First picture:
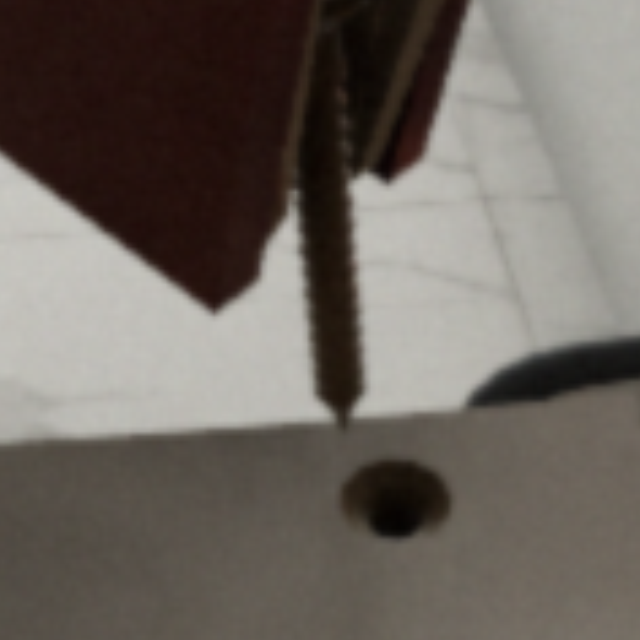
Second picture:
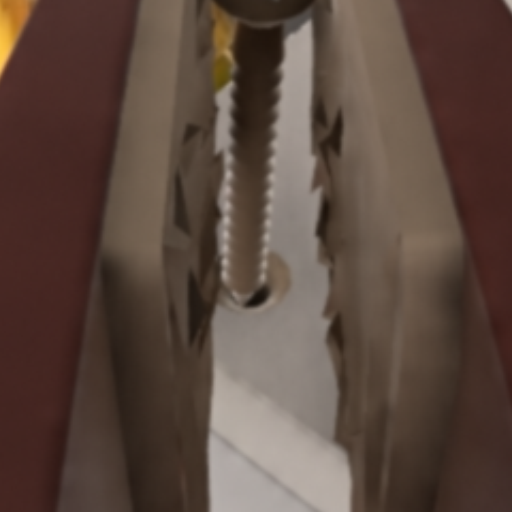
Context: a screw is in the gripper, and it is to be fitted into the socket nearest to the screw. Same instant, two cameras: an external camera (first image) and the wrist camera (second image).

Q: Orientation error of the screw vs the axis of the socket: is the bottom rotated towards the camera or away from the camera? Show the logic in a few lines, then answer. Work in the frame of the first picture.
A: If it were straight, the screw would be seen about 43° from end-on
It's seen about 40° from end-on
Its top leans 43 - 40 = 3° towards the camera, so its bottom points away from the camera
So: Away
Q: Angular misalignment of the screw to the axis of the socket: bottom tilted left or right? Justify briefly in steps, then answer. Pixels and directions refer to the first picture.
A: Bottom at [344, 432]
30 mm back along its center line: [313, 78]
If it were straight, that would be at [347, 59]
The difference has a component of 32.2 px left
At about 18.07 px/mm, that's 32.2 / 18.07 = 1.8 mm
Its top leans asin(1.8 / 30) = 3° that way, so its bottom points right
So: Right
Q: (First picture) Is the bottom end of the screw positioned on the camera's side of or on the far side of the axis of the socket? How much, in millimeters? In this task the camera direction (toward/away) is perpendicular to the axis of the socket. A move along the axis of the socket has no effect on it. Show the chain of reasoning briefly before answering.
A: The first picture: bottom at [344, 432], socket at [395, 500]
The second picture: bottom at [241, 309], socket at [249, 279]
Let g be the gap along the axis, d the offset away from the first picture's camera, and s the offset to the right in the first picture
s ≈ -3.7 mm
In the first picture it looks 4.5 mm out along the axis: 0.65 g + 0.76 d + 0.02 s = 4.5
In the second picture it looks -2.5 mm out along the axis: 0.59 g - 0.47 d + 0.66 s = -2.5
Solving: g = 2.8 mm, d = 3.6 mm
So: 3.6 mm to the far side
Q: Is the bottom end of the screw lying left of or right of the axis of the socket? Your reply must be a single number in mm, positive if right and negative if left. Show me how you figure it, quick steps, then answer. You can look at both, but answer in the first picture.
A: Bottom at [344, 432], socket at [395, 500]
Gap along the axis ≈ 2.8 mm
Pushed straight in, it lands at [343, 459]
Its miss has a component of 52.7 px left
Scale that way ≈ 14.35 px/mm
Offset = 52.7 / 14.35 = 3.7 mm
So: -3.7
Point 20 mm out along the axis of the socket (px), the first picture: [405, 279]
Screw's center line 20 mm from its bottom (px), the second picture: [251, 155]
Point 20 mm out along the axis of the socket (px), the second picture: [238, 129]
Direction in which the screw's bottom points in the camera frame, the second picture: [-0.04, 0.77, 0.64]
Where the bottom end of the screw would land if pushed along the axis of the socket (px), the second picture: [243, 326]
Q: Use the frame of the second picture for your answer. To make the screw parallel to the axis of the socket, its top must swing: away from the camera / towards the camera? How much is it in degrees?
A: 1° away
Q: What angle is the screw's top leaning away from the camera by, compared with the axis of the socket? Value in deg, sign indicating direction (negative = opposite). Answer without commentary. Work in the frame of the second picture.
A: -1
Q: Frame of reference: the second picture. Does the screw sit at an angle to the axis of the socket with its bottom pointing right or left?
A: Left
